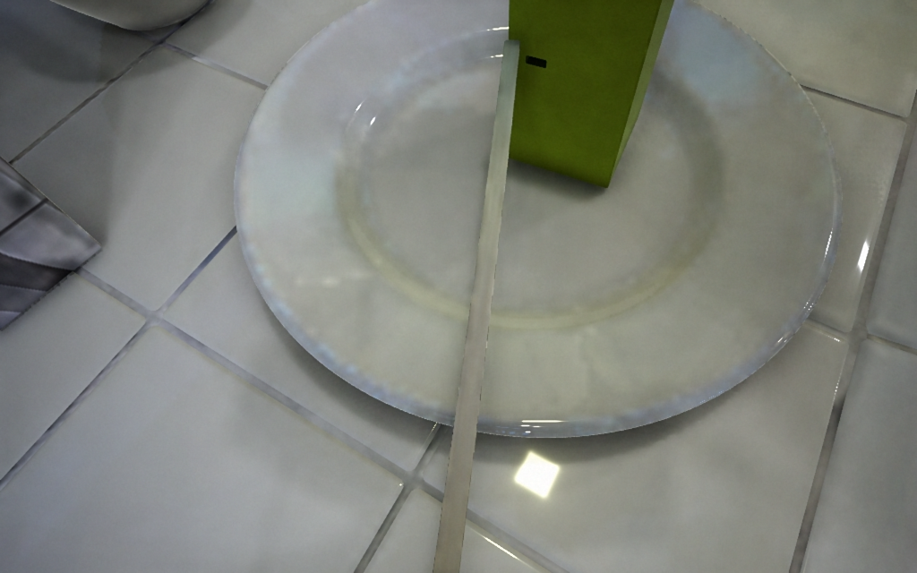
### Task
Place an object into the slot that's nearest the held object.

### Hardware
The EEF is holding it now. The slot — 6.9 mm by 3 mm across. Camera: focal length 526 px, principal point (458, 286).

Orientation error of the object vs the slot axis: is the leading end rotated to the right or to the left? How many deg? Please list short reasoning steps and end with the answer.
Leading end at (512, 41)
50 mm back along its center line: (495, 171)
If it were straight, that would be at (439, 157)
The difference has a component of 55.0 px to the right
At about 3.82 px/mm, that's 55.0 / 3.82 = 14.4 mm
Its back end leans asin(14.4 / 50) = 17° that way, so its leading end points to the left
Answer: left, 17°

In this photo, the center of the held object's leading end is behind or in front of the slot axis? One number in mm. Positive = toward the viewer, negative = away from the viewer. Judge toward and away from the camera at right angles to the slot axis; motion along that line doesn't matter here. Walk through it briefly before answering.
Leading end at (512, 41), slot at (536, 61)
Gap along the axis ≈ 1.3 mm
Pushed straight in, it lands at (514, 39)
Its miss has a component of 6.5 px toward the viewer
Scale that way ≈ 2.66 px/mm
Offset = 6.5 / 2.66 = 2.4 mm
Answer: +2.4

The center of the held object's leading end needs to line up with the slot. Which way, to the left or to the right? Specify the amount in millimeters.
right, 9.3 mm
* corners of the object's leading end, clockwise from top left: (504, 39), (520, 40), (520, 43), (504, 43)
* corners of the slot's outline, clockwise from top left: (525, 55), (546, 60), (546, 68), (525, 63)
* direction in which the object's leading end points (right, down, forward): [0.13, -0.89, 0.44]
